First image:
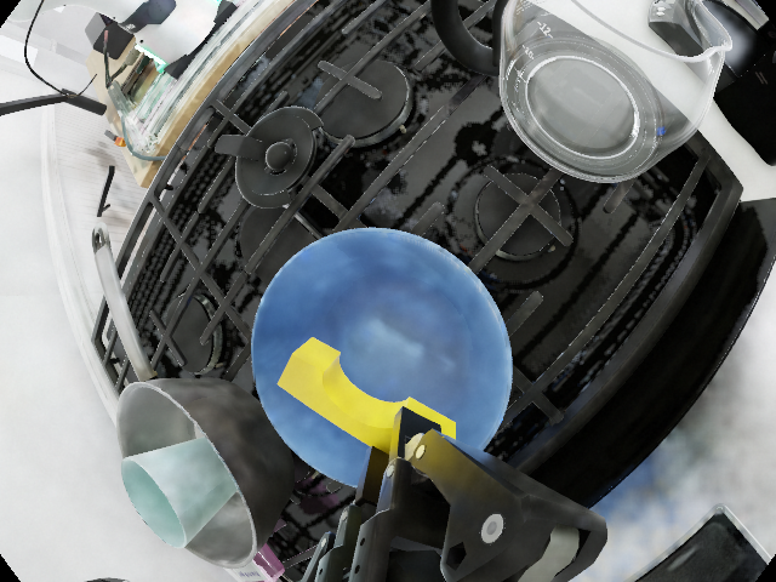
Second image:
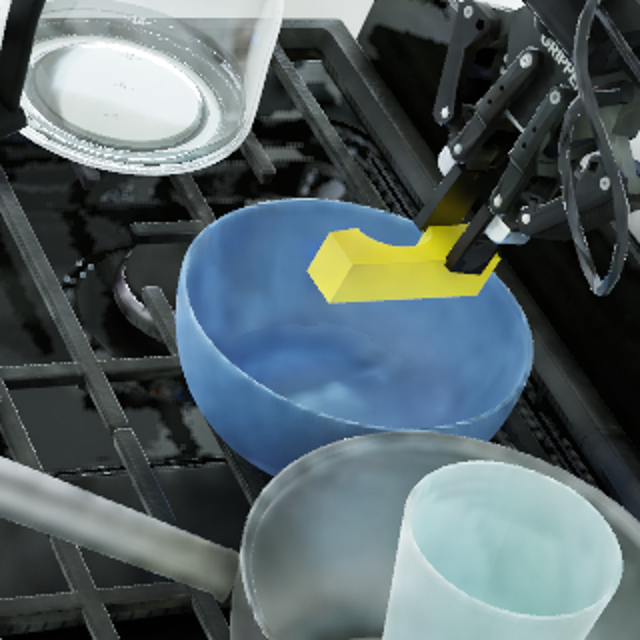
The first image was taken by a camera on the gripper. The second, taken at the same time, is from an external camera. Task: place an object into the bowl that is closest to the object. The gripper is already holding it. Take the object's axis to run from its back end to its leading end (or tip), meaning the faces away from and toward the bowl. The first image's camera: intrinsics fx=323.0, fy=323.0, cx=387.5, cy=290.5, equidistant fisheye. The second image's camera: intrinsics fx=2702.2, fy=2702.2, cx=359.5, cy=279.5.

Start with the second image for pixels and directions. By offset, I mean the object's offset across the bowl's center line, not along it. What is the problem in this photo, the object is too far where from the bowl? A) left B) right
B
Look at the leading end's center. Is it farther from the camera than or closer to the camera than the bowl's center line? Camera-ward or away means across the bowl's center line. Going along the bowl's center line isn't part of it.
Farther
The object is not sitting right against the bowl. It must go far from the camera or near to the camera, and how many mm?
Near to the camera, by 9 mm.
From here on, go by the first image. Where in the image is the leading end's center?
(374, 395)
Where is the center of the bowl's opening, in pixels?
(364, 372)
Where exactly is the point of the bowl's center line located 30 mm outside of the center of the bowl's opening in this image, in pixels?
(344, 387)
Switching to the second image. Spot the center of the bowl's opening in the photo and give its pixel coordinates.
(359, 309)
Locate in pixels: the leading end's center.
(391, 281)
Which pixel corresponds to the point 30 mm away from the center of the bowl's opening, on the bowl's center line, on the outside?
(375, 258)
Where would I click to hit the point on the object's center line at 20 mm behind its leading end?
(410, 250)
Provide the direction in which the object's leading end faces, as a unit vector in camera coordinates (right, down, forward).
[-0.43, 0.72, 0.55]
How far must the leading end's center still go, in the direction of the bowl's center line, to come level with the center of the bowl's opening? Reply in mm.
15 mm
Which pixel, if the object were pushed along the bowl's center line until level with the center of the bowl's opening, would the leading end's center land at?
(383, 306)
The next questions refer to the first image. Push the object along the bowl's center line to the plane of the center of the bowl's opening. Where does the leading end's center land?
(382, 387)
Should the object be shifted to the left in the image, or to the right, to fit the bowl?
It should be shifted to the left.
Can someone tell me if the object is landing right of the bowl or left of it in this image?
It's landing right of it.
